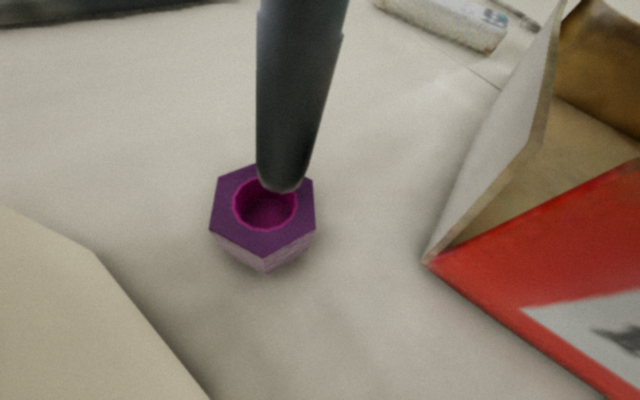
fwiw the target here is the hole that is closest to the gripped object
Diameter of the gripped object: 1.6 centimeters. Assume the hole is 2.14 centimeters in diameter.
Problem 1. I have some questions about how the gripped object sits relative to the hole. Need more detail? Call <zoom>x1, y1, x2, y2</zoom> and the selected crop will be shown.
<zoom>80, 0, 410, 330</zoom>
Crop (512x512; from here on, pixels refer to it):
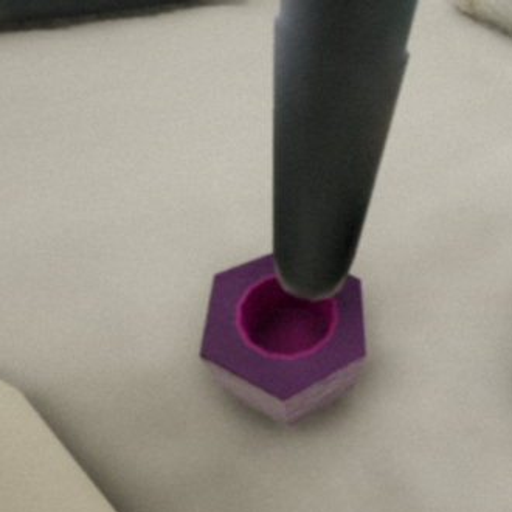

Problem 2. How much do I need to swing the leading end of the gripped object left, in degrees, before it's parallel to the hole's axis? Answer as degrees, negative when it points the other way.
-5

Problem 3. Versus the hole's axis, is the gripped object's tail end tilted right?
Yes

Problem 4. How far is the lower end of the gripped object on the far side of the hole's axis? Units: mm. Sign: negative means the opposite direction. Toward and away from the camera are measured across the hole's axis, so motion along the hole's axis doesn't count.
2

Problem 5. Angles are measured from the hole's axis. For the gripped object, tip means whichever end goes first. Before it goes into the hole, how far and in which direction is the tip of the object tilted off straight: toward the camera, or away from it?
6° toward the camera

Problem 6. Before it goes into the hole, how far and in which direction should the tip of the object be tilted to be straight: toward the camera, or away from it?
6° away from the camera

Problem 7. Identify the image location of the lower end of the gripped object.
(310, 276)

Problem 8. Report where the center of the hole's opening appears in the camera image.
(288, 312)

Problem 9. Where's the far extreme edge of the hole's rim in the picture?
(287, 275)

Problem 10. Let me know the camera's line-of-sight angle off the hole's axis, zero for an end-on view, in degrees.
29°

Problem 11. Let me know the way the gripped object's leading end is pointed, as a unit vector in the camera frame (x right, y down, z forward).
[-0.23, 0.58, 0.78]

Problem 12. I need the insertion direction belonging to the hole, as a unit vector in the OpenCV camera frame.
[-0.16, 0.50, 0.85]

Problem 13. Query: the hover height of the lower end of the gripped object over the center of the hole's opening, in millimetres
12 mm

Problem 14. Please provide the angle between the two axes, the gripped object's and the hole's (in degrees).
7°

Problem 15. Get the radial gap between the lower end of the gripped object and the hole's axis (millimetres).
6 mm
